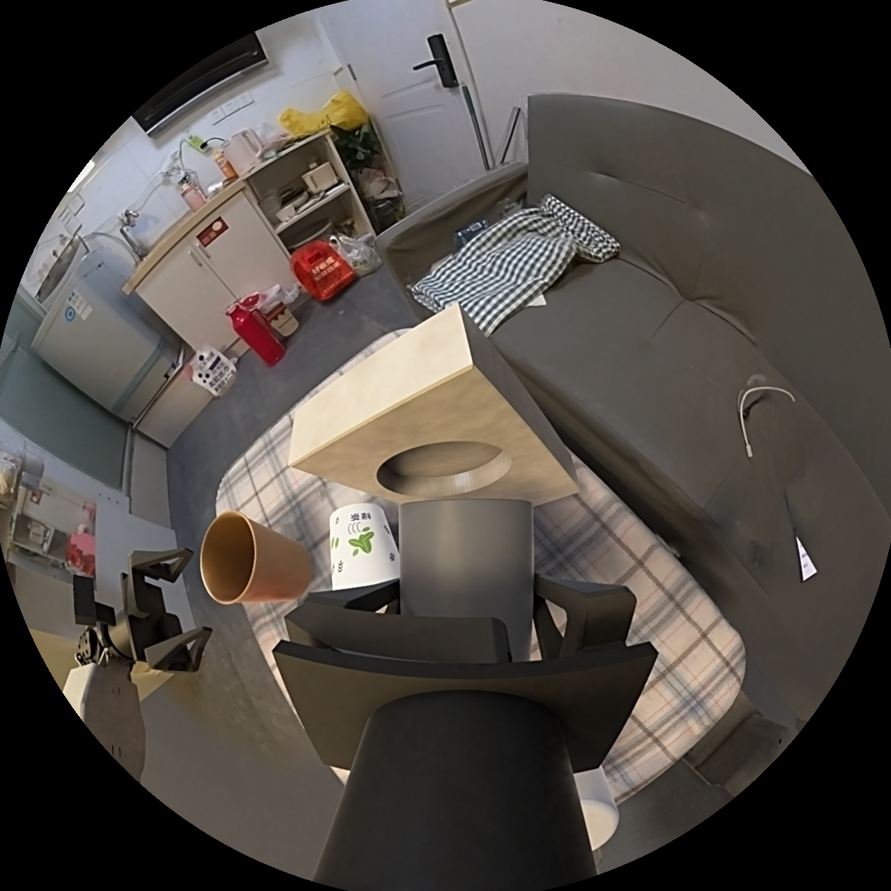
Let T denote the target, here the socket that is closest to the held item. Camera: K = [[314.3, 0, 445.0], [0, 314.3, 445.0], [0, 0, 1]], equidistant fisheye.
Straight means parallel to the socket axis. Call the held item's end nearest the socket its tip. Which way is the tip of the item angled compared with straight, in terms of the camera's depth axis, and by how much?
Toward the camera, 11°
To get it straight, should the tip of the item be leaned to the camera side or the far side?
Lean it 11° to the far side.
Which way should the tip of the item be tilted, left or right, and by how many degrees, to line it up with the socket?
Left, 7 degrees
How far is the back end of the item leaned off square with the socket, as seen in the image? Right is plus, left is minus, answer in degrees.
-7°
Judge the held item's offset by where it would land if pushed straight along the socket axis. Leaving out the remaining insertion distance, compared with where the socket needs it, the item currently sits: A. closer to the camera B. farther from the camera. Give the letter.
B
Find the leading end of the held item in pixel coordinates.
(465, 506)
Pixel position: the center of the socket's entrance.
(444, 474)
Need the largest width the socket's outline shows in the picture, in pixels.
136 px
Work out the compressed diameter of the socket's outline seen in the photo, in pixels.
54 px
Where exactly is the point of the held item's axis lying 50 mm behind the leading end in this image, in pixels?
(466, 597)
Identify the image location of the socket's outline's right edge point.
(510, 464)
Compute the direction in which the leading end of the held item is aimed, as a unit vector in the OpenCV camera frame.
[-0.01, -0.96, 0.29]
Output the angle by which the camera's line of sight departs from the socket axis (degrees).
67 deg
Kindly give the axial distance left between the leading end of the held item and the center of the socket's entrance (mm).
17.0 mm
